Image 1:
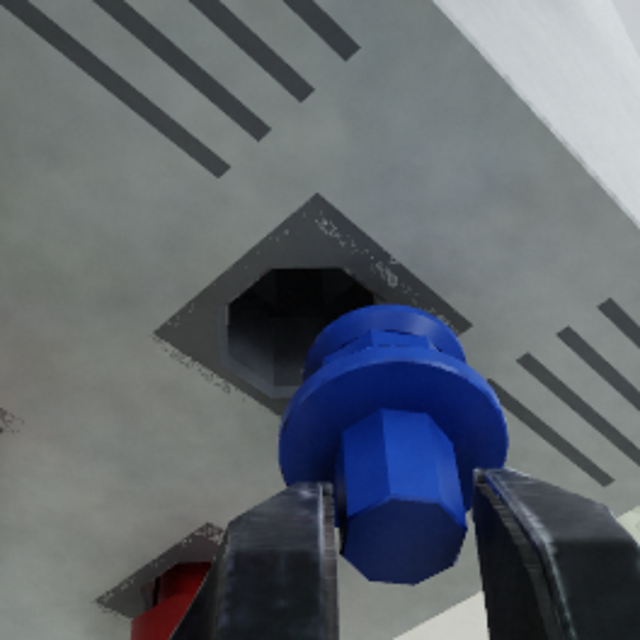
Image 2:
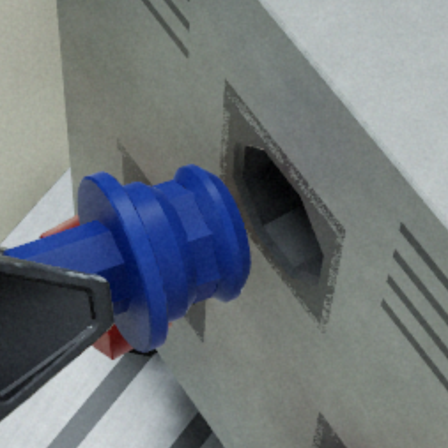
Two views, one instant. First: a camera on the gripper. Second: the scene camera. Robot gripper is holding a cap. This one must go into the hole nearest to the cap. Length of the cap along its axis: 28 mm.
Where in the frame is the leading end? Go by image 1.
(383, 365)
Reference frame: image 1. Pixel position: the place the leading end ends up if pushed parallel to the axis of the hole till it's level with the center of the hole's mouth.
(374, 302)
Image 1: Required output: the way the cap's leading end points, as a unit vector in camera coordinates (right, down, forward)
[-0.04, -0.65, 0.76]
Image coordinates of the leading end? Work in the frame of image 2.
(225, 227)
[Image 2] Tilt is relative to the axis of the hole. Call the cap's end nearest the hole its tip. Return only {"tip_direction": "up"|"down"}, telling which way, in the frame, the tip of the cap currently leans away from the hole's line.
{"tip_direction": "down"}
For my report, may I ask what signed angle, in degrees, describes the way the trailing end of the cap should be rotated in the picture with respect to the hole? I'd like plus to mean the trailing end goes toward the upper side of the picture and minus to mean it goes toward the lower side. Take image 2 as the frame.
-9°
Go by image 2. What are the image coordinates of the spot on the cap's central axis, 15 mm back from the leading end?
(116, 264)
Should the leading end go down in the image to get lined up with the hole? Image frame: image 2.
Yes
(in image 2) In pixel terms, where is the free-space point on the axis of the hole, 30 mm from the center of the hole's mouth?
(83, 318)
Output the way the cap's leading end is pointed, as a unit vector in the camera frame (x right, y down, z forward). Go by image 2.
[0.91, -0.32, 0.27]
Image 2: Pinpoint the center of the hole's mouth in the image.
(277, 212)
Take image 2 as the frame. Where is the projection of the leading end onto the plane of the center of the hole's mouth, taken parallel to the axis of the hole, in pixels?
(293, 190)
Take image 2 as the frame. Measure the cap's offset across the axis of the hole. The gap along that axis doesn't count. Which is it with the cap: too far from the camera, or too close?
Too close to the camera, 9 mm.
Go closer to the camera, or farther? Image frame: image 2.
Farther.
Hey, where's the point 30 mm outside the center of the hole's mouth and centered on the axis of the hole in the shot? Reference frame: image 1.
(319, 535)
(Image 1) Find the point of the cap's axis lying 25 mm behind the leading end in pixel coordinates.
(400, 520)
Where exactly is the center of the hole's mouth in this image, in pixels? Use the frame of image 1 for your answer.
(305, 333)
